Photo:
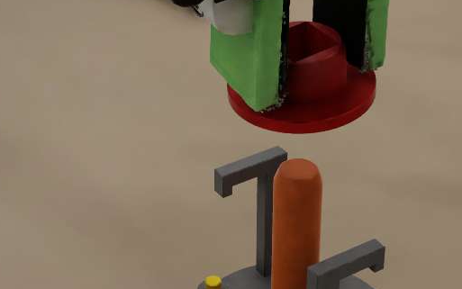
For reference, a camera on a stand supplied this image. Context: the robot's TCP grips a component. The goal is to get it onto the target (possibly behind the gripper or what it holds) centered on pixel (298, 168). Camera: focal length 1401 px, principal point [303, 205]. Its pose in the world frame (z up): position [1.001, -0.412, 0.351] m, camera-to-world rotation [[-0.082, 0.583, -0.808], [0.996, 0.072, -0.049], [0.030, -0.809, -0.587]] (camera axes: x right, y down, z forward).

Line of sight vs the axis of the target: 56 degrees
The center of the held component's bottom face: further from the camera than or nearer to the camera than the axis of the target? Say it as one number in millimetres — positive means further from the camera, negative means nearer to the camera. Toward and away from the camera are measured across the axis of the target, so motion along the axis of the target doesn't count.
-0.3
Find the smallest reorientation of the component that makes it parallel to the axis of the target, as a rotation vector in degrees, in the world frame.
[-3, -2, 0]
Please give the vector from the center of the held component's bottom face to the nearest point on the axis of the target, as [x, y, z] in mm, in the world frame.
[-0.3, -0.2, 0.0]
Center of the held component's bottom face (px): [301, 92]
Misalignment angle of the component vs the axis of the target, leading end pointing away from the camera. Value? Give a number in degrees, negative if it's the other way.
2
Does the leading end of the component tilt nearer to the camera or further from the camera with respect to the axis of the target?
Further
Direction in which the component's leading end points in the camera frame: [0.03, 0.79, 0.61]
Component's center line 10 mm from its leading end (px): [300, 60]
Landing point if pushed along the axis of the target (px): [299, 169]
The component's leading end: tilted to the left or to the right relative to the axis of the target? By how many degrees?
3 degrees right
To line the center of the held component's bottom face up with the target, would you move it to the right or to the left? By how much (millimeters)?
0.2 mm left
